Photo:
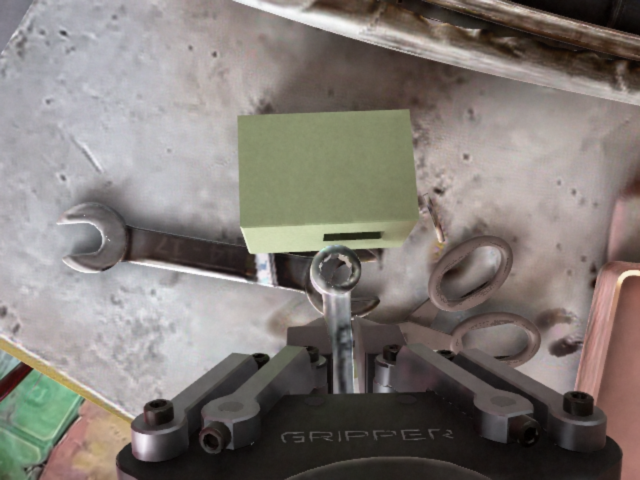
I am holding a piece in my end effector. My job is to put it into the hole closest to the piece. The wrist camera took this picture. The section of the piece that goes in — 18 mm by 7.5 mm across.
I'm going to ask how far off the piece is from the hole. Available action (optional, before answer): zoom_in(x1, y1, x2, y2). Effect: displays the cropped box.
zoom_in(240, 180, 450, 390)
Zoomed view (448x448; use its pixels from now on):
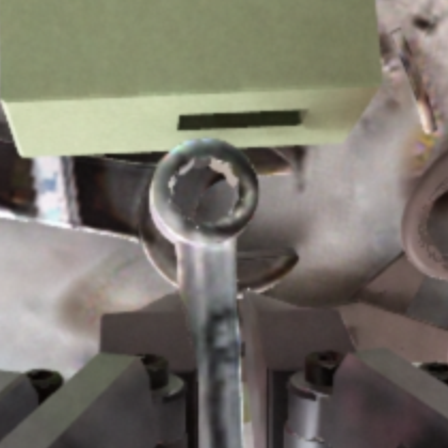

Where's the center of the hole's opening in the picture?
(241, 120)

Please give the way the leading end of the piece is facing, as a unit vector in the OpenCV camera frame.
[-0.05, -0.97, 0.24]

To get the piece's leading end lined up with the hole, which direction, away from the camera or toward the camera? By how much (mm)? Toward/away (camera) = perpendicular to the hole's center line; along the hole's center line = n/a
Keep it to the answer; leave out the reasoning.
toward, 2 mm

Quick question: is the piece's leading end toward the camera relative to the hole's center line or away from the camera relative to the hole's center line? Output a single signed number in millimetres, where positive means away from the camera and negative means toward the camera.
2

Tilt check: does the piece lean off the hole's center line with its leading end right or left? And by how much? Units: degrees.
0°

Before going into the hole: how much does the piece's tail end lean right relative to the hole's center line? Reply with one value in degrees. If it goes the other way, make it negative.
0

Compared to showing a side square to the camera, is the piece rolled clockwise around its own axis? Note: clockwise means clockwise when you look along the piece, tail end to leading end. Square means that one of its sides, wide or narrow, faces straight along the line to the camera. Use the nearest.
yes

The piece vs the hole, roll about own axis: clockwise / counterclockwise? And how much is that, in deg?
clockwise, 3°

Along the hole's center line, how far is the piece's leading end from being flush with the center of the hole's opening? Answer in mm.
3 mm

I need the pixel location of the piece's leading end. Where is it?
(201, 142)

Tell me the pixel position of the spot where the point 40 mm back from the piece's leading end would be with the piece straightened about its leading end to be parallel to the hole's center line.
(216, 381)

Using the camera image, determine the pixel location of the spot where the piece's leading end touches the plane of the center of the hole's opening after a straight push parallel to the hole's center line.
(200, 125)

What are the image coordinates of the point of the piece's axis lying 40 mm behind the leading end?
(215, 381)
